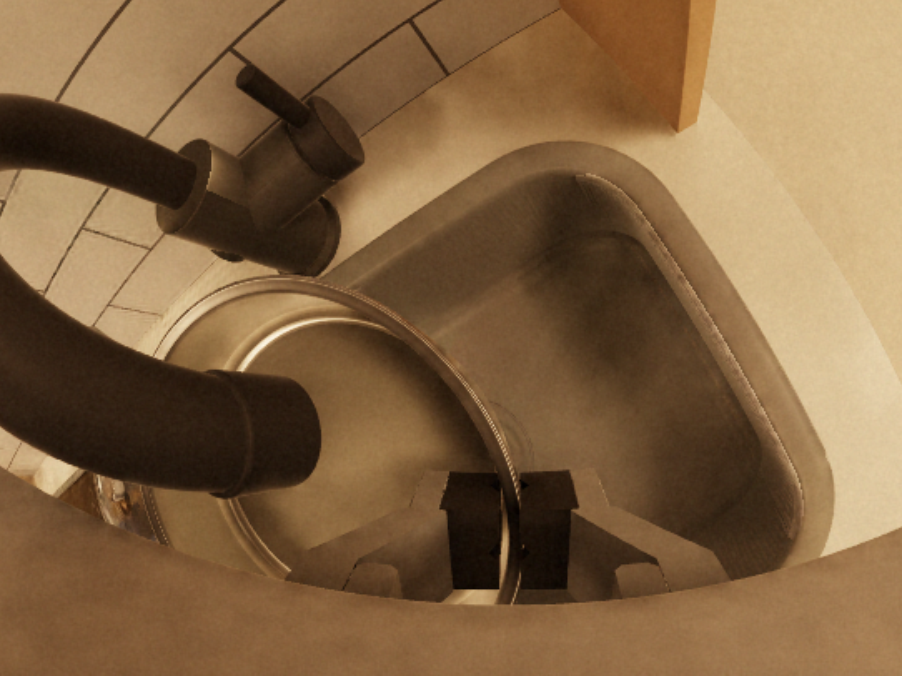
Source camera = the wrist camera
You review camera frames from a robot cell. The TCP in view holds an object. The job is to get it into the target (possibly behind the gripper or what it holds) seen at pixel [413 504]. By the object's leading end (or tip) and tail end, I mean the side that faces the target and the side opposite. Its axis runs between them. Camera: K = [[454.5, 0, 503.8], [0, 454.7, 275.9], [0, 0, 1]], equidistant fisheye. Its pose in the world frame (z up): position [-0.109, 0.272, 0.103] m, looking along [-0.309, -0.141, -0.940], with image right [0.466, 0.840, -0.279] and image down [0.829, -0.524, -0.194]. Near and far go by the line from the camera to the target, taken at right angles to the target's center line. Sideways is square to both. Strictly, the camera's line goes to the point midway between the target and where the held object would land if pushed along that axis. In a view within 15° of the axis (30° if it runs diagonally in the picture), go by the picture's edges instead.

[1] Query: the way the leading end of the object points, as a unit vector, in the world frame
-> [-0.16, -0.11, -0.98]
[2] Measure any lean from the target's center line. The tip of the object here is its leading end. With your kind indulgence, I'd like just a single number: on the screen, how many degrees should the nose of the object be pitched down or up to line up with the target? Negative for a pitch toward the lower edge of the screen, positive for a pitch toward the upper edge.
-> -9°
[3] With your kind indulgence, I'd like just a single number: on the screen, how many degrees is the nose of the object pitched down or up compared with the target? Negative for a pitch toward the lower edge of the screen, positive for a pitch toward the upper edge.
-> +9°
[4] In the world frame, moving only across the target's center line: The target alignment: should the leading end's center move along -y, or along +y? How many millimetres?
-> 9.0 mm -y
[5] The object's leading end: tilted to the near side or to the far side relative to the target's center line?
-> Far side
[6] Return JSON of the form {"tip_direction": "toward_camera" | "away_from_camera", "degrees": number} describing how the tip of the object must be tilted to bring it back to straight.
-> {"tip_direction": "toward_camera", "degrees": 7}
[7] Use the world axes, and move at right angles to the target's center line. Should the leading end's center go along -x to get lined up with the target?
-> No
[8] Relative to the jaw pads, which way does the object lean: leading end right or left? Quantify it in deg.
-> 4° right
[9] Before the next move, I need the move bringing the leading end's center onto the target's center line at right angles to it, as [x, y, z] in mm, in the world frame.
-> [15.6, -9.0, 0.0]
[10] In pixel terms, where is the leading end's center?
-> (344, 475)
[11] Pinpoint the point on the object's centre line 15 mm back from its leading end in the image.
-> (317, 493)
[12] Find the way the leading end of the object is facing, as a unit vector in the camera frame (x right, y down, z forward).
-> [0.10, 0.11, 0.99]
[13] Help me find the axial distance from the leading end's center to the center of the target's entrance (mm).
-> 38.5
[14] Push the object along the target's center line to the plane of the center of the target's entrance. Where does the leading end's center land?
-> (412, 453)
